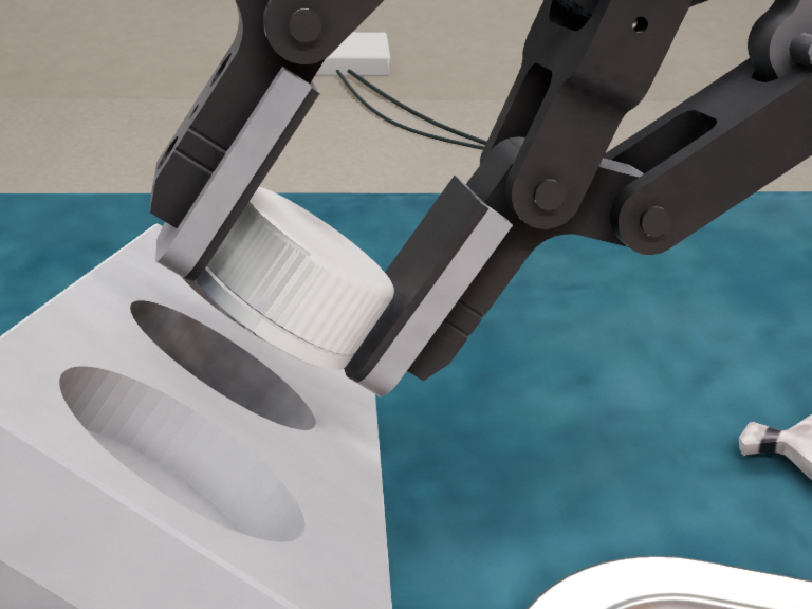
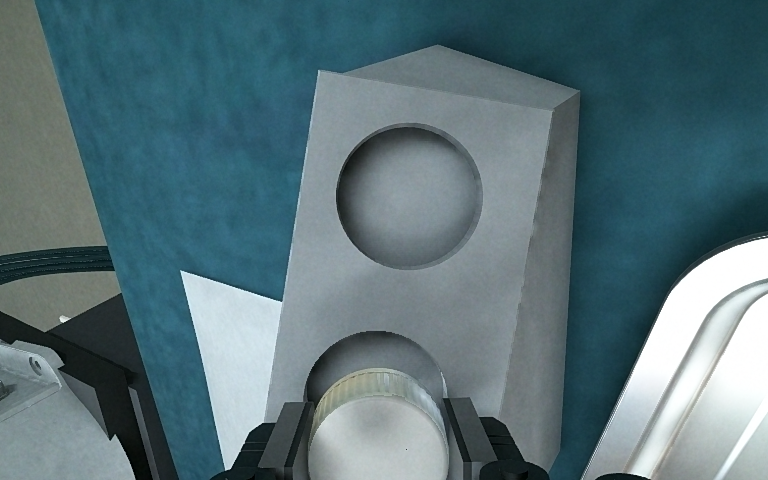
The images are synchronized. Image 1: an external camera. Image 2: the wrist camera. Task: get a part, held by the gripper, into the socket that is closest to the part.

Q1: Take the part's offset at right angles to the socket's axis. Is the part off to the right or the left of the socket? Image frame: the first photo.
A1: It's off to the right.

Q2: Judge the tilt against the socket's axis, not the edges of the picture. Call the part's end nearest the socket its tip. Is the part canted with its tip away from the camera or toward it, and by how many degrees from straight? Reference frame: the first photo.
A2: Tip away from the camera, 3.9°

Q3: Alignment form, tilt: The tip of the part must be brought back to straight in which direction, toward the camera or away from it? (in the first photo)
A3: The tip must be brought back 3.9° toward the camera.

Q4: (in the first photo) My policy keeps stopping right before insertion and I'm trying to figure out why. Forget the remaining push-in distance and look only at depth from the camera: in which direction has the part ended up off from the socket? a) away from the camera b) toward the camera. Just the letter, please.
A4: b

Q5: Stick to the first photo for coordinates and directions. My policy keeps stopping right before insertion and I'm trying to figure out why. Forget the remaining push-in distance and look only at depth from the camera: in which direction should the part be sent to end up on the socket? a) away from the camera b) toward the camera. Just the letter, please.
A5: a
